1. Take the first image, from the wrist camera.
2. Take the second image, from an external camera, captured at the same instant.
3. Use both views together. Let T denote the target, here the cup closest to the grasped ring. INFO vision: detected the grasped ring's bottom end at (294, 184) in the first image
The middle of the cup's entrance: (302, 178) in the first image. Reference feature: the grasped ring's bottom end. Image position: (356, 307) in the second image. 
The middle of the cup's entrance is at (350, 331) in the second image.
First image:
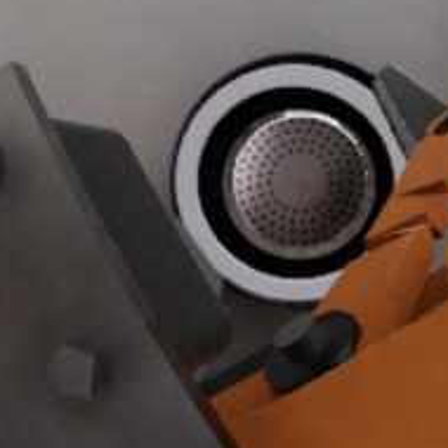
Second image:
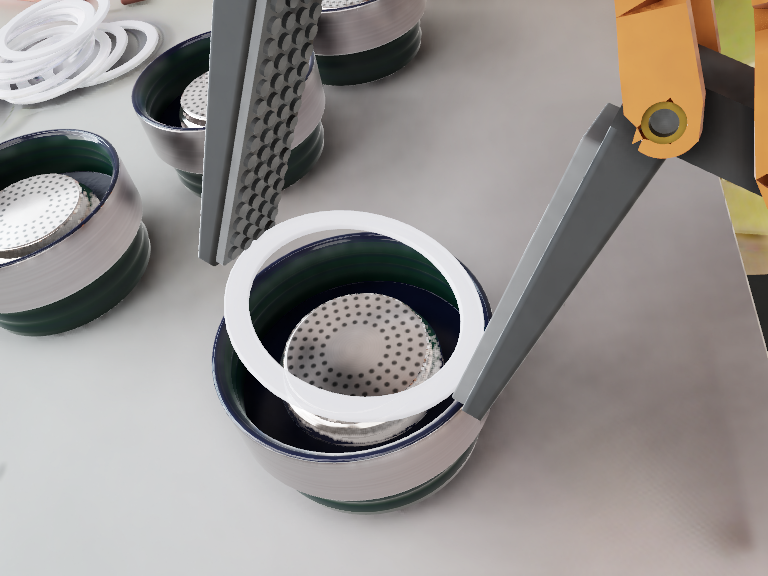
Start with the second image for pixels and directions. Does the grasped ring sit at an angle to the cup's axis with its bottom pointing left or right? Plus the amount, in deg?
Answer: 17.0 degrees left
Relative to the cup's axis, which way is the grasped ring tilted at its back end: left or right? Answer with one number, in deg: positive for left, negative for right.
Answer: -17.0
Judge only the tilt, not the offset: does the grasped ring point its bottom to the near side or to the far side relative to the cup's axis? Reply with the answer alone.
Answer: Far side
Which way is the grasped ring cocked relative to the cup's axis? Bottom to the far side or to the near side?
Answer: Far side
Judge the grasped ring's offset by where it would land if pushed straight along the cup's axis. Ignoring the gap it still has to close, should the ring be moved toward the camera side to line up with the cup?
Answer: No
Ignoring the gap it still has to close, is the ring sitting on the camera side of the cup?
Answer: Yes
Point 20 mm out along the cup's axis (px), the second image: (333, 276)
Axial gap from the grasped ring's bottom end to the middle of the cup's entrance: 9.9 mm
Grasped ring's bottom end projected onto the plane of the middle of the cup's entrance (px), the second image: (363, 333)
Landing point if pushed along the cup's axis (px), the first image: (292, 188)
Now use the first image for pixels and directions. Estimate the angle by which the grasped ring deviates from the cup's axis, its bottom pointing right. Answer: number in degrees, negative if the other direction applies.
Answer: +9.4
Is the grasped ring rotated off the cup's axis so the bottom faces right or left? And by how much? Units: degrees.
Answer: 9.4 degrees right
